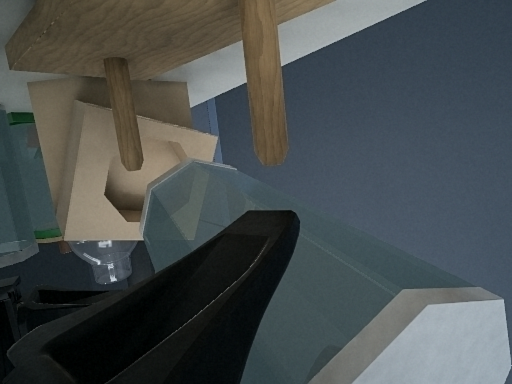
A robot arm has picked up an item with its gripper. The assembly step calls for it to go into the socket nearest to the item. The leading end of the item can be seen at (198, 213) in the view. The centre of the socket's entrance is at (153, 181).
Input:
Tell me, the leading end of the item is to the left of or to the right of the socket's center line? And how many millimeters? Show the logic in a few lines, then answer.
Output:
Leading end at (198, 213), socket at (153, 181)
Gap along the axis ≈ 80.6 mm
Pushed straight in, it lands at (158, 184)
Its miss has a component of 4.8 px right
Scale that way ≈ 1.08 px/mm
Offset = 4.8 / 1.08 = 4.4 mm
So: 4.4 mm right
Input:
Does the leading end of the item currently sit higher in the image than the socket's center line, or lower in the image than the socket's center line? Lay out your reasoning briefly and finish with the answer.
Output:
Leading end at (198, 213), socket at (153, 181)
Gap along the axis ≈ 80.6 mm
Pushed straight in, it lands at (158, 184)
Its miss has a component of 3.9 px toward the bottom of the picture
Scale that way ≈ 1.03 px/mm
Offset = 3.9 / 1.03 = 3.8 mm
So: Lower
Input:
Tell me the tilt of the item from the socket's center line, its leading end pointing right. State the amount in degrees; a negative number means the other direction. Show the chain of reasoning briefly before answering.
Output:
Leading end at (198, 213)
50 mm back along its center line: (222, 239)
If it were straight, that would be at (235, 239)
The difference has a component of 12.7 px left
At about 1.48 px/mm, that's 12.7 / 1.48 = 8.6 mm
Its back end leans asin(8.6 / 50) = 10° that way, so its leading end points right
So: 10
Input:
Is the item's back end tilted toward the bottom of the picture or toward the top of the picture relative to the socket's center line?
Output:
Up
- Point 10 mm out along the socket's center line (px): (157, 184)
